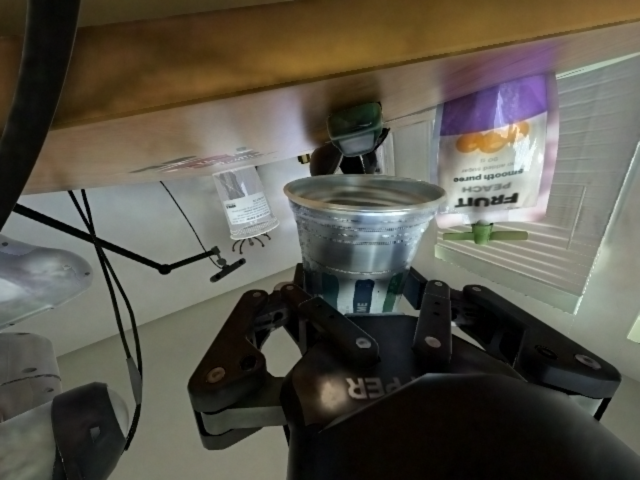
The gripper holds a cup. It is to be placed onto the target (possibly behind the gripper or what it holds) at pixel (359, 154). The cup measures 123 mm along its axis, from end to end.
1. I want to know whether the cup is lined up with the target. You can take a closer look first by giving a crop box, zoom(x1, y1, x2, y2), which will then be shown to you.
zoom(250, 30, 510, 290)
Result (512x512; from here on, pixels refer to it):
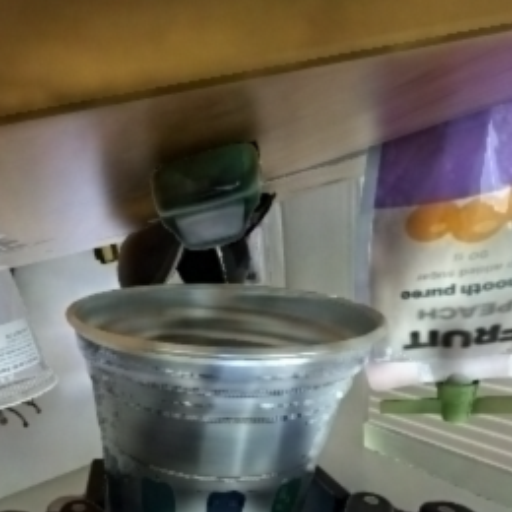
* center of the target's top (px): (215, 245)
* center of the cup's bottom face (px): (216, 304)
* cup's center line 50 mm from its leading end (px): (204, 438)
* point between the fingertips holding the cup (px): (194, 469)
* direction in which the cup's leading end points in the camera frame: [0.00, -0.89, -0.45]
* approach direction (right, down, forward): [-0.22, -0.90, -0.38]
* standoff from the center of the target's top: 17 mm
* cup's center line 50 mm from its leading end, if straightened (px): (235, 440)
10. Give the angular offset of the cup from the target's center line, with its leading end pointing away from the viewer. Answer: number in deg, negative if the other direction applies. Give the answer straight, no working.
-1.7
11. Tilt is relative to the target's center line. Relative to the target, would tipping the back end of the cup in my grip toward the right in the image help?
Yes
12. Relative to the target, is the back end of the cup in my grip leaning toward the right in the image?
No
